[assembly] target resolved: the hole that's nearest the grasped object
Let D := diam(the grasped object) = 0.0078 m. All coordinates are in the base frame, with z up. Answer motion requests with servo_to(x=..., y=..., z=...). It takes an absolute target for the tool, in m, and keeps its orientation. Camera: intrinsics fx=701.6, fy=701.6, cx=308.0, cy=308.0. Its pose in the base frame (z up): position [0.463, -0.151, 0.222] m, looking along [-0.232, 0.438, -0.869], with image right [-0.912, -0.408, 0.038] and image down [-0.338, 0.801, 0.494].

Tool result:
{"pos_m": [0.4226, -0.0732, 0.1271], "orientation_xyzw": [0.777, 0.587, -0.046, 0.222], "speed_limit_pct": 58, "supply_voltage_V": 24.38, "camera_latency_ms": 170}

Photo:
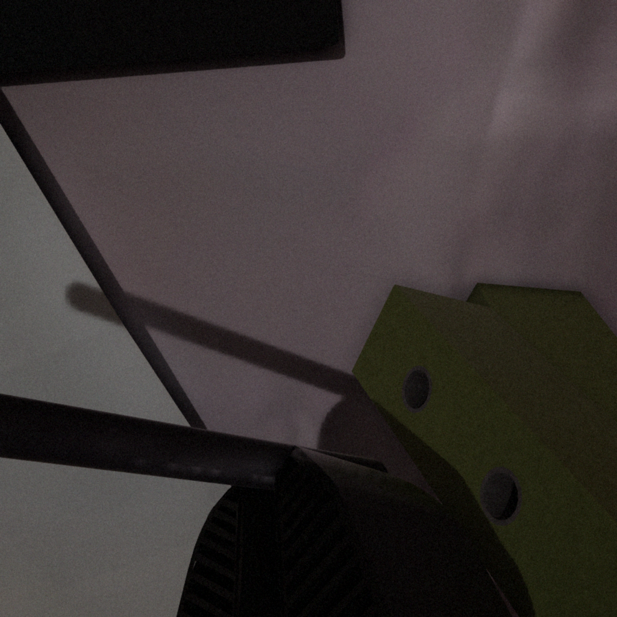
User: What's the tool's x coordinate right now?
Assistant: 0.4226 m
